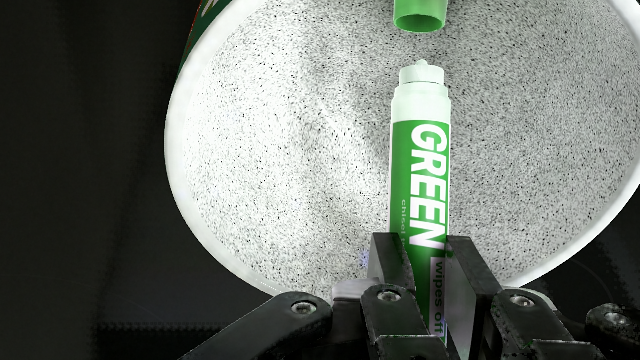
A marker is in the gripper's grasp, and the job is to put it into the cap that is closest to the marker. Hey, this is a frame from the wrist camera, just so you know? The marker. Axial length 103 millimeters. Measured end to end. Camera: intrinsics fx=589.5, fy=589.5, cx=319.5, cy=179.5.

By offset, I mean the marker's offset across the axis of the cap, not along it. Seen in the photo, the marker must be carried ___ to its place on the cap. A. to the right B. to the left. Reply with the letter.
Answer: B

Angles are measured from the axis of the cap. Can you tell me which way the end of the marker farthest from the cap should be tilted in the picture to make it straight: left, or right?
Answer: Left

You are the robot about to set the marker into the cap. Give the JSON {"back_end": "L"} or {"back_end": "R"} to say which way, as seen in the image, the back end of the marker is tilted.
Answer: {"back_end": "R"}

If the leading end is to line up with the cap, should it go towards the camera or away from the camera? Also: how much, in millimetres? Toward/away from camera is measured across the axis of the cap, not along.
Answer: away, 0.2 mm

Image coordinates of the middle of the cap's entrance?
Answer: (418, 23)

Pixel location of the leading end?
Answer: (421, 59)

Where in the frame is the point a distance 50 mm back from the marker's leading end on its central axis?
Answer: (417, 221)

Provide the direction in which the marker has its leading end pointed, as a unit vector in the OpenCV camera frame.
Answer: [0.05, -0.99, 0.12]

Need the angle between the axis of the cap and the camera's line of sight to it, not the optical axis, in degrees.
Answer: 68 degrees

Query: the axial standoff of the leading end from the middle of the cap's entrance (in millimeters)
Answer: 11.6 mm

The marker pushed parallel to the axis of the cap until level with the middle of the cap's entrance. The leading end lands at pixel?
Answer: (424, 23)

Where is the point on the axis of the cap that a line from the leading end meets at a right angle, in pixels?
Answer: (415, 59)
